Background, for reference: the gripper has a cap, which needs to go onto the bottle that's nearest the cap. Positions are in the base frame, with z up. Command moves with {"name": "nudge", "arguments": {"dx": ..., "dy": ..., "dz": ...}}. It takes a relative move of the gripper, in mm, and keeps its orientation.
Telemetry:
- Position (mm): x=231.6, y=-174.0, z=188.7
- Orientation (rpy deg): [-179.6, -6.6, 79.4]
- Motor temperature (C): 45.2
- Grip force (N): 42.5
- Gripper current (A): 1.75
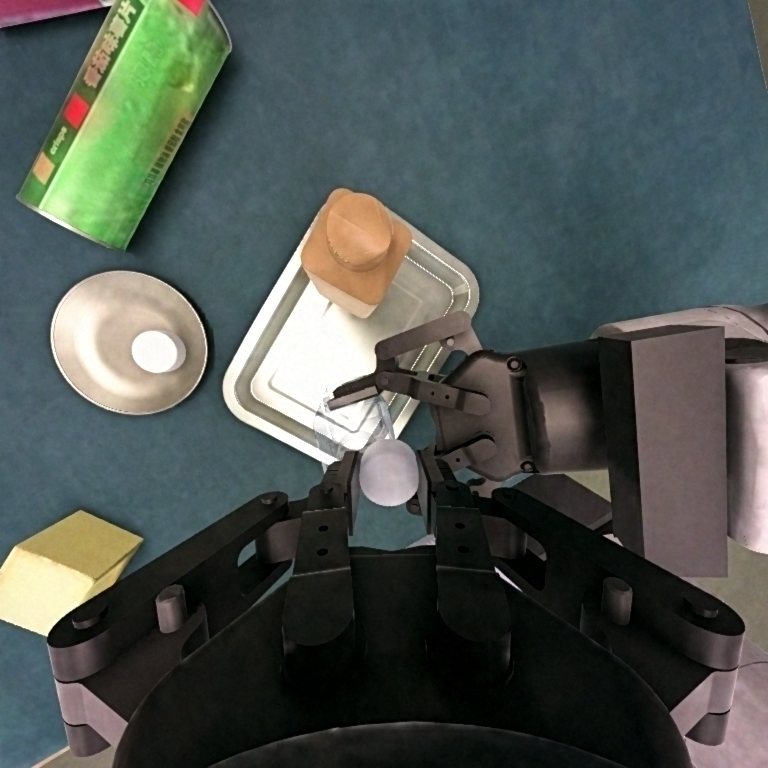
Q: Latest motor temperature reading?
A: 45.2 C

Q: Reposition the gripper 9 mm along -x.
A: {"name": "nudge", "arguments": {"dx": -9.0, "dy": 0.0, "dz": 0.0}}
